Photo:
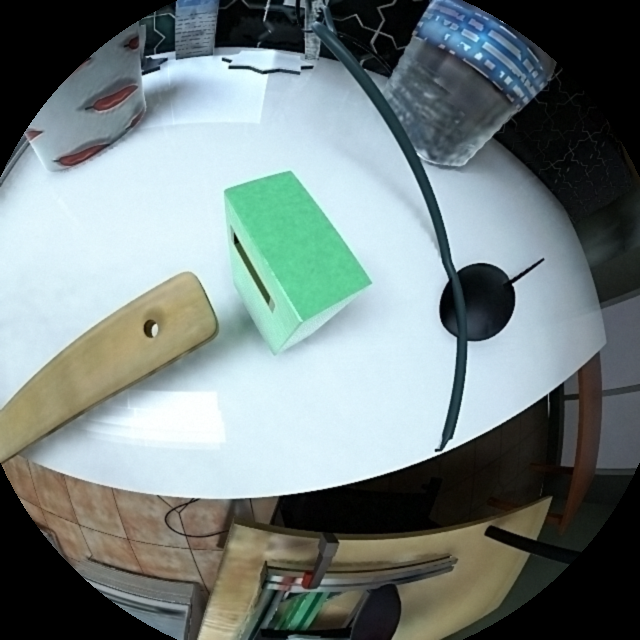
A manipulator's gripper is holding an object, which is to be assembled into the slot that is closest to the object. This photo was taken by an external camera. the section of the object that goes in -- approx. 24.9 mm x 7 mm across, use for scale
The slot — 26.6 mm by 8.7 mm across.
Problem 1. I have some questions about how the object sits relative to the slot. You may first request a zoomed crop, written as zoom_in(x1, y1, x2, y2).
zoom_in(20, 170, 320, 470)
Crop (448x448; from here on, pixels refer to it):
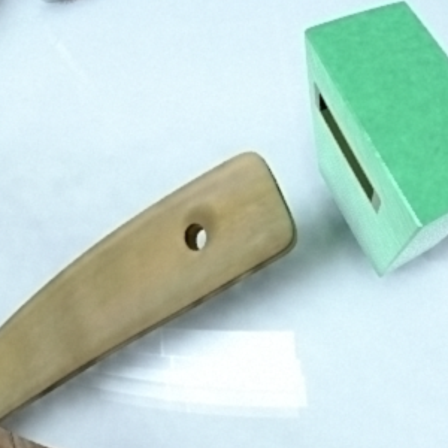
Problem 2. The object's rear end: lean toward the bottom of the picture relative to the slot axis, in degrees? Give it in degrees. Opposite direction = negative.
0
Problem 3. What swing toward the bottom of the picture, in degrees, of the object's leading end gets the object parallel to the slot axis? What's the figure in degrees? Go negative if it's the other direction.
0
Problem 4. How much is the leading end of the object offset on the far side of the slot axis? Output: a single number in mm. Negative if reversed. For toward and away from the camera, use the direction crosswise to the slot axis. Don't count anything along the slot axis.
5
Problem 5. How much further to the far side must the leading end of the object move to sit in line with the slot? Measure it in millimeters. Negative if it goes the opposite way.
-5
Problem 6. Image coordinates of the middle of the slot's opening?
(344, 146)
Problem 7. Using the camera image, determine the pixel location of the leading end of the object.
(281, 192)
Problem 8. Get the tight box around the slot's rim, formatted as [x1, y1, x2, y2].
[318, 91, 374, 202]
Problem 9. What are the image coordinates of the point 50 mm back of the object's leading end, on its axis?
(114, 291)
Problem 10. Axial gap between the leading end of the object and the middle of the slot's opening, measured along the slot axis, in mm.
17 mm
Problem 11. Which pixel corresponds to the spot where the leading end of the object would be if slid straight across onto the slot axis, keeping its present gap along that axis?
(275, 179)
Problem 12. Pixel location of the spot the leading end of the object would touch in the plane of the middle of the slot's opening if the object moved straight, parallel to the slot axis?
(345, 160)
